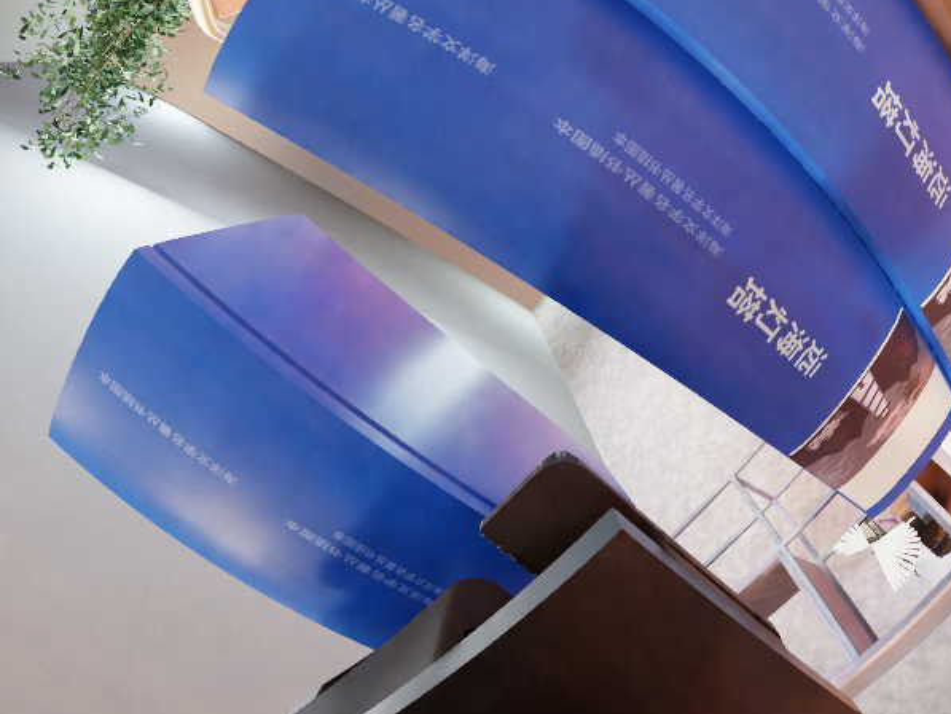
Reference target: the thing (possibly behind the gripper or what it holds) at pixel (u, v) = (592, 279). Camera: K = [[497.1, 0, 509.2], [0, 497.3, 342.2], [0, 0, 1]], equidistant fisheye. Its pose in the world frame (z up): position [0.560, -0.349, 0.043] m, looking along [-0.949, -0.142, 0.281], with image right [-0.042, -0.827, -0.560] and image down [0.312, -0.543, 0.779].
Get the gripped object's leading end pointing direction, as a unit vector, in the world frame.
[-0.18, -0.14, -0.97]

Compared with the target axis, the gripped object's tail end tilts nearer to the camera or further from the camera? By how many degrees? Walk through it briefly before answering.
Leading end at (495, 418)
30 mm back along its center line: (441, 475)
If it were straight, that would be at (452, 474)
The difference has a component of 9.0 px nearer to the camera
At about 1.43 px/mm, that's 9.0 / 1.43 = 6.3 mm
Its tail end leans asin(6.3 / 30) = 12° that way, so its leading end points further from the camera
Answer: Nearer, 12°

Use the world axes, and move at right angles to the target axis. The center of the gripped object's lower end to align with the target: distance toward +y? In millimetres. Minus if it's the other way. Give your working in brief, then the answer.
Move to the right ≈ -1.8 mm, along [0.21, -0.98, 0.00]
Move further from the camera ≈ 7.0 mm, along [-0.98, -0.21, 0.00]
y: -1.8 × -0.98 + 7.0 × -0.21 = 0.3 mm
Answer: 0.3

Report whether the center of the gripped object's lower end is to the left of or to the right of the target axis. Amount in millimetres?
Right, 1.8 mm

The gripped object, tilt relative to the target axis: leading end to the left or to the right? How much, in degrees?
Right, 6°

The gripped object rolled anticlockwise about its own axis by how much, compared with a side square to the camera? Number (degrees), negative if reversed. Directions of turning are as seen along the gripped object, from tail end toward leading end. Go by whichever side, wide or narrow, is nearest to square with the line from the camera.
-25
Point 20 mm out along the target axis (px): (557, 325)
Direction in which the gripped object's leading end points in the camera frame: [0.67, -0.74, -0.08]
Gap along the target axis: 58.9 mm
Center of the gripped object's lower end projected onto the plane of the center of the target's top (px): (595, 284)
